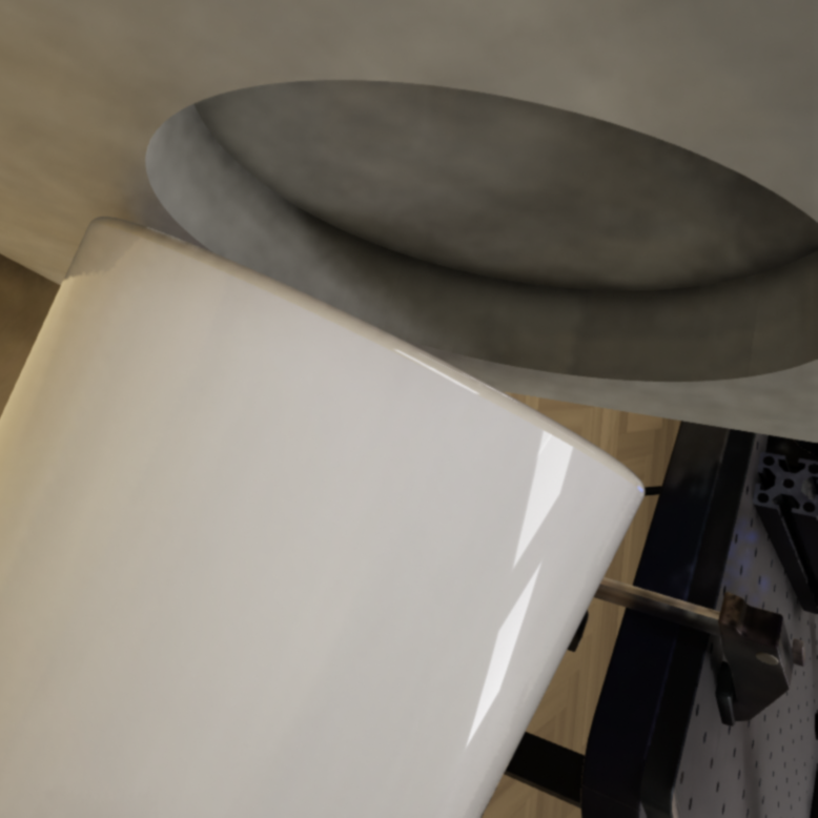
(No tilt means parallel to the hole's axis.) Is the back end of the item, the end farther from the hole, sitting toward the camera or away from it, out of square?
Away from it

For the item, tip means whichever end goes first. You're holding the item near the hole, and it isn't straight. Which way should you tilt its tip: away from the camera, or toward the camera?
away

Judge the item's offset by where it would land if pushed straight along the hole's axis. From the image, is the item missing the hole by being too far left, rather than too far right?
Yes

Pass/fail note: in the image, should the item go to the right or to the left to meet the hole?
To the right

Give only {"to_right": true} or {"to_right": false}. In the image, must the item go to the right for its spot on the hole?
{"to_right": true}

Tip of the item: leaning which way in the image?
Right

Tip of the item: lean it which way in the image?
Left

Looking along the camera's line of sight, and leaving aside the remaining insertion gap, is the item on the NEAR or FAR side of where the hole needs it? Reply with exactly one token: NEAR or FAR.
FAR

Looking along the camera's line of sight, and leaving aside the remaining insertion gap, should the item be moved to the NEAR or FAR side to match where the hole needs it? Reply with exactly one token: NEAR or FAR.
NEAR

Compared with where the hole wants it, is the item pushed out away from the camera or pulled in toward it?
Pushed out
